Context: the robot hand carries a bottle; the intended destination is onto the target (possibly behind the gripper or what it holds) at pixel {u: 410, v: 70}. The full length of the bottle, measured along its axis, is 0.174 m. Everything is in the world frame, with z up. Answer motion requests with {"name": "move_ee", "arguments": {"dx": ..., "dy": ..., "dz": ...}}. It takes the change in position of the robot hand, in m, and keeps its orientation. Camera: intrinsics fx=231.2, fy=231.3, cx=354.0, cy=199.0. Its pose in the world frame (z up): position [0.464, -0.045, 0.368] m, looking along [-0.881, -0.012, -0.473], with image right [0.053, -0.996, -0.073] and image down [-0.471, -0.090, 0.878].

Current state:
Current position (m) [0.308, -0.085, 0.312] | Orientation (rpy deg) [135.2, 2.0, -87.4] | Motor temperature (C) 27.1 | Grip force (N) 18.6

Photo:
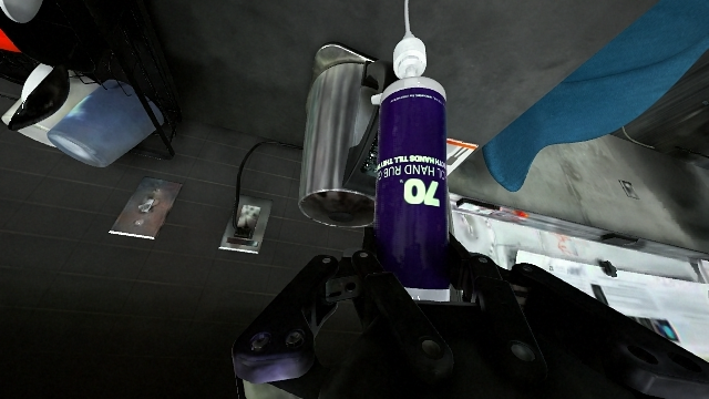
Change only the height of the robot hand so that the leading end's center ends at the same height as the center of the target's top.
{"name": "move_ee", "arguments": {"dx": 0.000, "dy": 0.000, "dz": -0.034}}

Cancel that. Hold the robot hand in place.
{"name": "move_ee", "arguments": {"dx": 0.000, "dy": 0.000, "dz": 0.000}}
